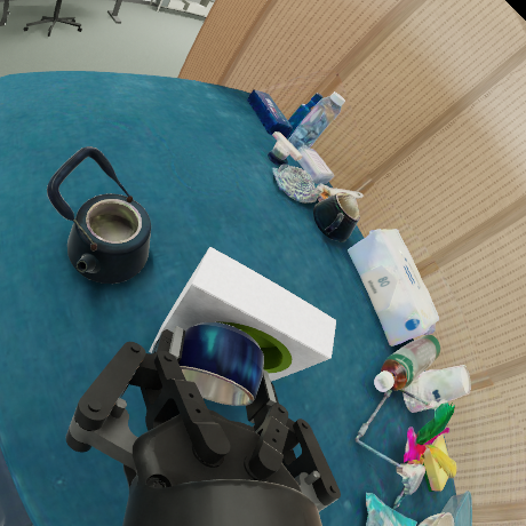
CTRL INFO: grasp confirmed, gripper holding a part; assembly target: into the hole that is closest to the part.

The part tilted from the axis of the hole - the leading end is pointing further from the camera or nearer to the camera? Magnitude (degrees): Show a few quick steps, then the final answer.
If it were straight, the part would be seen about 64° from end-on
It's seen about 64° from end-on
Its back end leans 64 - 64 = 0°
Answer: 0°
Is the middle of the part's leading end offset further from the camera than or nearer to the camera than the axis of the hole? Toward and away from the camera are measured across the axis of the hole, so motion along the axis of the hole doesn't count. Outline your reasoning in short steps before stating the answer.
Leading end at (225,341), hole at (242,350)
Gap along the axis ≈ 7.0 mm
Pushed straight in, it lands at (228,332)
Its miss has a component of 12.7 px nearer to the camera
Scale that way ≈ 0.59 px/mm
Offset = 12.7 / 0.59 = 21.5 mm
Answer: nearer
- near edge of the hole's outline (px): (250,332)
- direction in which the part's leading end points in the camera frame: [0.32, -0.81, 0.50]
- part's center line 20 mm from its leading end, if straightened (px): (216,366)
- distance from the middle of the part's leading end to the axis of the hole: 25.5 mm
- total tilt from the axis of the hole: 0°
